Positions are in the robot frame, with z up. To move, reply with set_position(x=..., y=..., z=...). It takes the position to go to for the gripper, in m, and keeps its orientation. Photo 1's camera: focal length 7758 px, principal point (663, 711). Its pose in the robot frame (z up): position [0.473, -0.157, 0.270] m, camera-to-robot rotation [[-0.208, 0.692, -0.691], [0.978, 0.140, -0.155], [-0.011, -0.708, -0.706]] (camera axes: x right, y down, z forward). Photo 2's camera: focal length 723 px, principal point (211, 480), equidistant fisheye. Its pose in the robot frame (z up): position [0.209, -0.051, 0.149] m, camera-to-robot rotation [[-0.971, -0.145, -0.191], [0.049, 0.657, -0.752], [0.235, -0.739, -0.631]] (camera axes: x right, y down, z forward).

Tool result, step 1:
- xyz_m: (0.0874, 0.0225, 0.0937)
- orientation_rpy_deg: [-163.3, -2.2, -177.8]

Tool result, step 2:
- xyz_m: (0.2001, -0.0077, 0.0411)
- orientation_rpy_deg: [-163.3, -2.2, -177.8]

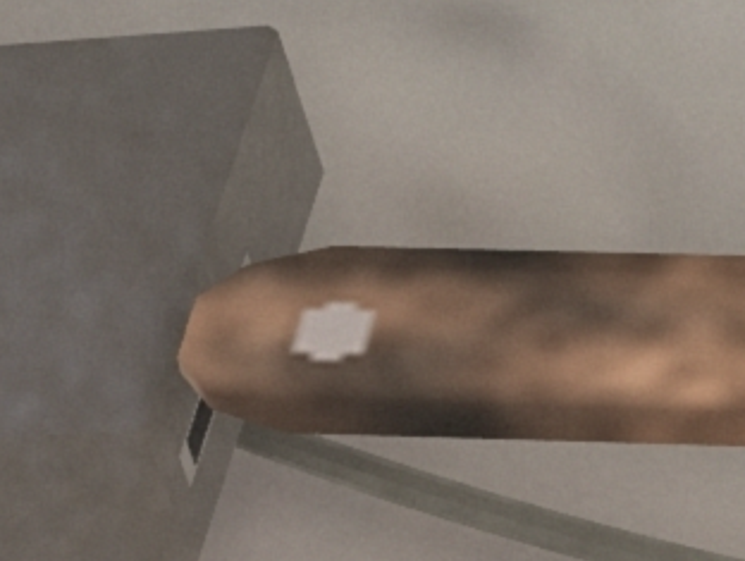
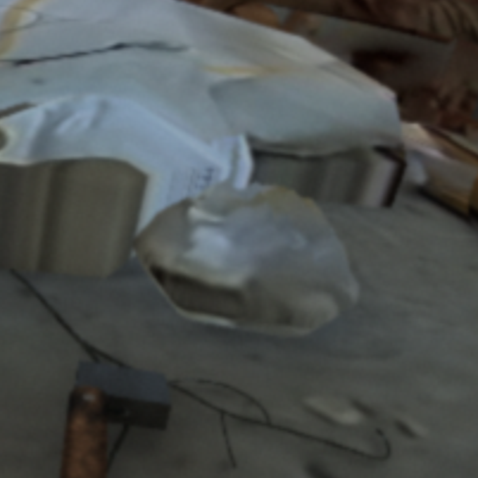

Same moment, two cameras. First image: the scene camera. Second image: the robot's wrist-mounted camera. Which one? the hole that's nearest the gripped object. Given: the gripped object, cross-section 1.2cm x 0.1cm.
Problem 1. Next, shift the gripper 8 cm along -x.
set_position(x=0.1201, y=-0.0077, z=0.0411)
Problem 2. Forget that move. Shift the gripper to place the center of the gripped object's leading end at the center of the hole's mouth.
set_position(x=0.1938, y=-0.0082, z=0.0332)
